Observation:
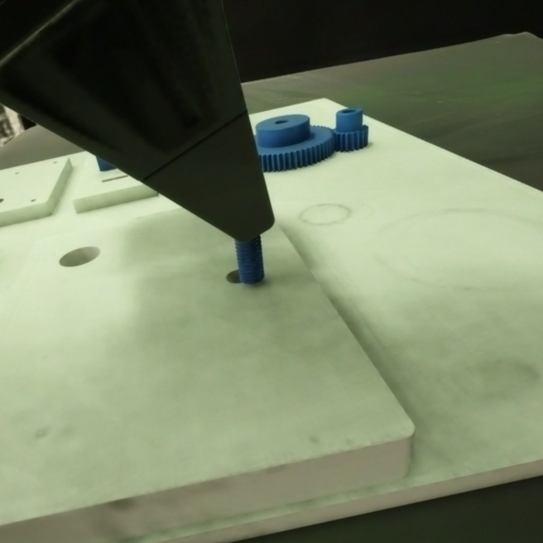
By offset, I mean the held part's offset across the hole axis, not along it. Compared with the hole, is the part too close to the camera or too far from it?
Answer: Too close
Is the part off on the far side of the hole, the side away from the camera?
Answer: No
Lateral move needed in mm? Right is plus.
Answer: -3.8 mm
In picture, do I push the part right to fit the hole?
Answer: No
